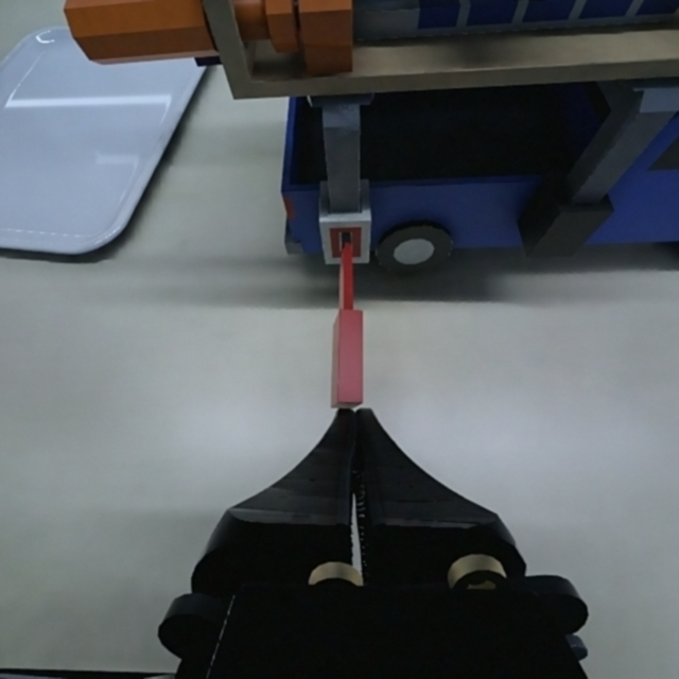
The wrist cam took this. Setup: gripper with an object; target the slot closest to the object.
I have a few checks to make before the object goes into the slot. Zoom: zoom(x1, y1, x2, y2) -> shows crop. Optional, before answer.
zoom(270, 190, 400, 320)
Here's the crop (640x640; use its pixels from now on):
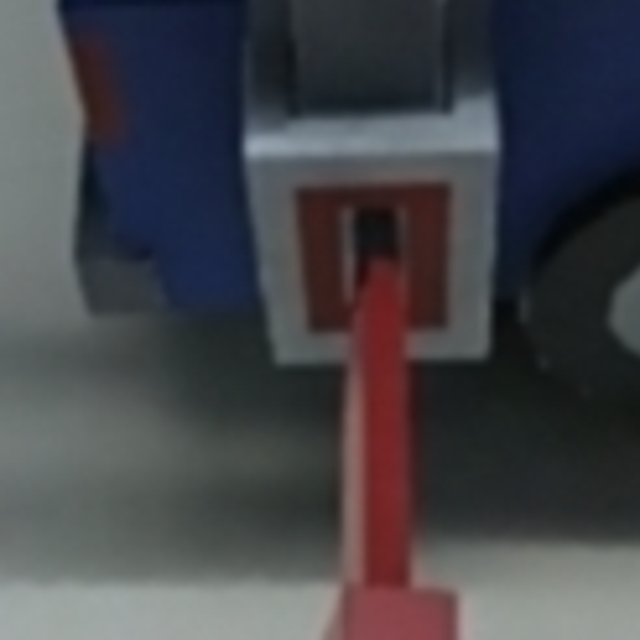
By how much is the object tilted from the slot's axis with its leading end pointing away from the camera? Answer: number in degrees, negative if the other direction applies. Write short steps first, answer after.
Leading end at [376, 275]
30 mm back along its center line: [371, 574]
If it were straight, that would be at [378, 562]
The difference has a component of 12.5 px away from the camera
At about 5.6 px/mm, that's 12.5 / 5.6 = 2.2 mm
Its back end leans asin(2.2 / 30) = 4° that way, so its leading end points towards the camera
=> -4
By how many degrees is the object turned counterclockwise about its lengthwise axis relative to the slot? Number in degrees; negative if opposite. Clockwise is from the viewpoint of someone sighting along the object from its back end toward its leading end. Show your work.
Across its leading end, its midline runs from [364, 273] to [389, 276]
Matched to the slot, that would run from [363, 275] to [389, 275]
So it's rolled about 12° clockwise
=> -12
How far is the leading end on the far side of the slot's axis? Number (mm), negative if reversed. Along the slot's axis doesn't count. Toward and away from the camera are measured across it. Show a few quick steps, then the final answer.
Leading end at [376, 275], slot at [375, 261]
Gap along the axis ≈ 3.8 mm
Pushed straight in, it lands at [376, 242]
Its miss has a component of 18.4 px towards the camera
Scale that way ≈ 7.03 px/mm
Offset = 18.4 / 7.03 = 2.6 mm
=> -2.6
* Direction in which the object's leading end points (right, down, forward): [0.02, -0.95, 0.32]
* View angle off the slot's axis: 51 deg
